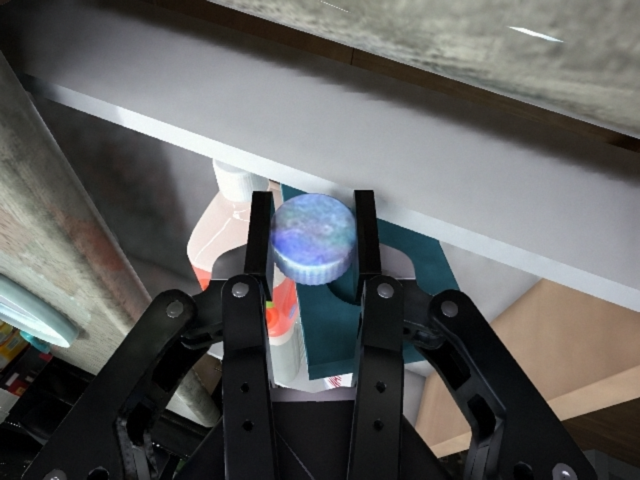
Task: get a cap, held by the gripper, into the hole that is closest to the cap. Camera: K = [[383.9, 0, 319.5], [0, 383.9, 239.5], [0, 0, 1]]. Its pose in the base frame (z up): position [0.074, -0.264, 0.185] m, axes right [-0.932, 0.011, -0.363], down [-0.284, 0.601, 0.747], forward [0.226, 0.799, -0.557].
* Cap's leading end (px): (313, 247)
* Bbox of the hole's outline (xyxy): [323, 240, 400, 306]
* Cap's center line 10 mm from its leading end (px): (313, 234)
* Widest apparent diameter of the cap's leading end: 84 px
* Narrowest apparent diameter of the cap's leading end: 73 px
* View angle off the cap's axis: 29°
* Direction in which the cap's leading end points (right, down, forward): [-0.01, 0.50, 0.87]
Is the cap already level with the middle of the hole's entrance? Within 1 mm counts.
No
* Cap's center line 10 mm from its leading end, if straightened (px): (312, 231)
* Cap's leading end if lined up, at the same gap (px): (366, 239)
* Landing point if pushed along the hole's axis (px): (314, 278)
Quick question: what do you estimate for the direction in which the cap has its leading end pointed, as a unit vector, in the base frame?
[0.07, 0.99, -0.10]
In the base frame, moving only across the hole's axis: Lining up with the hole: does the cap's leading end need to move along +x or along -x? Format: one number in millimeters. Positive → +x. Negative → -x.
-18
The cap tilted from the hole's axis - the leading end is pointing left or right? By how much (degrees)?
2° left
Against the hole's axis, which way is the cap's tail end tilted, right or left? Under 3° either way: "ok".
ok
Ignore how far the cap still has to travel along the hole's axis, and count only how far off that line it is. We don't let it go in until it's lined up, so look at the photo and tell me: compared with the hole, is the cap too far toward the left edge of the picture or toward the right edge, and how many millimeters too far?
Toward the left edge, 21 mm
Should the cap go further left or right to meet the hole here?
right
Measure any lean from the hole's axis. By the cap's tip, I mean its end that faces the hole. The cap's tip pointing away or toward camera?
away
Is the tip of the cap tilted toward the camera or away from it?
away
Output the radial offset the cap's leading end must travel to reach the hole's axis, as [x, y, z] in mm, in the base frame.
[-18.3, 0.0, -11.1]
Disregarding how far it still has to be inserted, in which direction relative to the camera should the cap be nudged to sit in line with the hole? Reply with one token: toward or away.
away
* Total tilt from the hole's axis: 7°
